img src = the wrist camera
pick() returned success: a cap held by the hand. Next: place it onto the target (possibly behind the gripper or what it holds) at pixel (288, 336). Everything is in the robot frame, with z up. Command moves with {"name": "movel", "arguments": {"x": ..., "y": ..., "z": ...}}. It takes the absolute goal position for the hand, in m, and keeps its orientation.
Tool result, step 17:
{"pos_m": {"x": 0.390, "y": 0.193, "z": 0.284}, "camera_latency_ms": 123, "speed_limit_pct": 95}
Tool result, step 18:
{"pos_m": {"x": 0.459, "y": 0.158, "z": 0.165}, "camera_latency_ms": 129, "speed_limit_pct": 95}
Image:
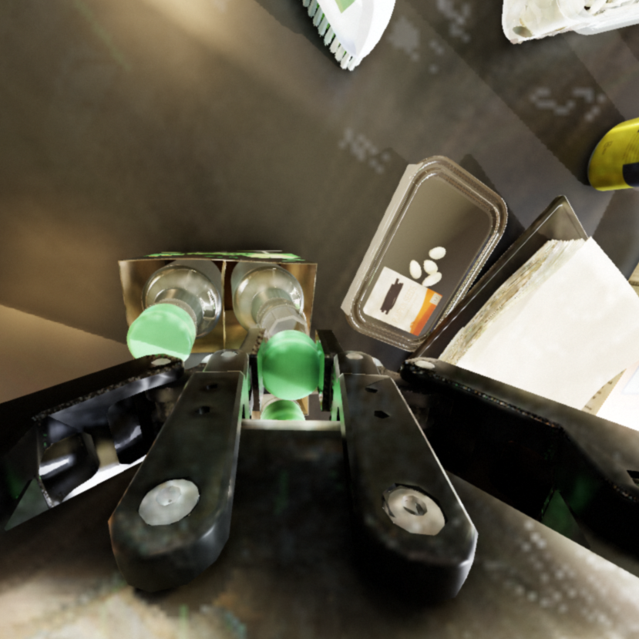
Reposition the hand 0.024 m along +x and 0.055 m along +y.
{"name": "movel", "arguments": {"x": 0.483, "y": 0.213, "z": 0.165}}
